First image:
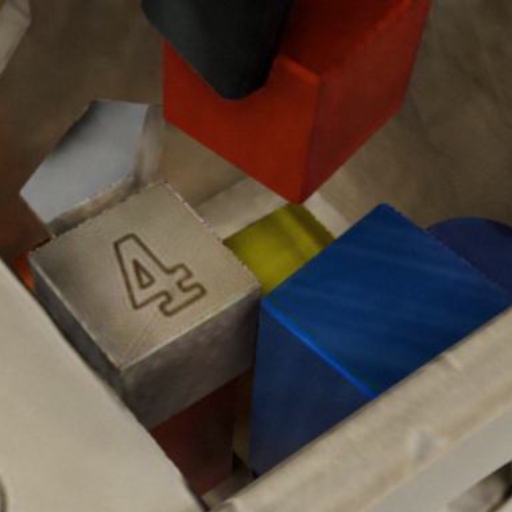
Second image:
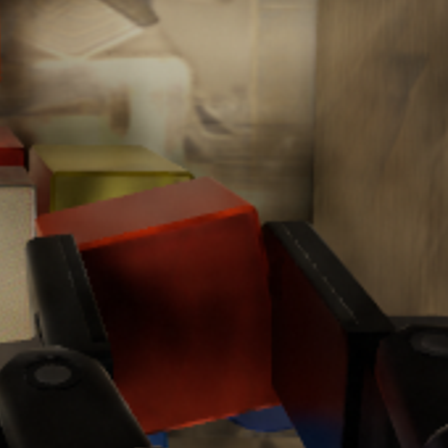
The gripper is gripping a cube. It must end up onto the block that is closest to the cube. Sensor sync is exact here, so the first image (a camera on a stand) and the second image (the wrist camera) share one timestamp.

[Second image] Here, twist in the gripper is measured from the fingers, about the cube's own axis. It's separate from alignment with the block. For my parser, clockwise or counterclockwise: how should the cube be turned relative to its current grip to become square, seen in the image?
clockwise
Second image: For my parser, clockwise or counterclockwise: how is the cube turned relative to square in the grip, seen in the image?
counterclockwise
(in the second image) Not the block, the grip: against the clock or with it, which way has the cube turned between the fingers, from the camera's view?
against
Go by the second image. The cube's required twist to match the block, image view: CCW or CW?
CW
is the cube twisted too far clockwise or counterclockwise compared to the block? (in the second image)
counterclockwise
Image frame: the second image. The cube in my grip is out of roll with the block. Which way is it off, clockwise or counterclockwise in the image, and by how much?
Counterclockwise, by 14.1°.
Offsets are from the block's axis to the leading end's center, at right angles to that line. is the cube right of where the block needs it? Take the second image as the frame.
no
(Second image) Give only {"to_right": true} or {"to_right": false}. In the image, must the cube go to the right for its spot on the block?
{"to_right": true}
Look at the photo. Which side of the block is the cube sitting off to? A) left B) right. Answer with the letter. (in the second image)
A
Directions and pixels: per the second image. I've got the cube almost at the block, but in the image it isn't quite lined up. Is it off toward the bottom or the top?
top
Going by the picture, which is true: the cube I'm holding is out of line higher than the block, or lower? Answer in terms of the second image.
higher
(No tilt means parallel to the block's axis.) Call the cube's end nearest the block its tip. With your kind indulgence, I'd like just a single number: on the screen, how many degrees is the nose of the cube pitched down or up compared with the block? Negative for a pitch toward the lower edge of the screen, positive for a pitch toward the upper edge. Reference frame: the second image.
+2.3°
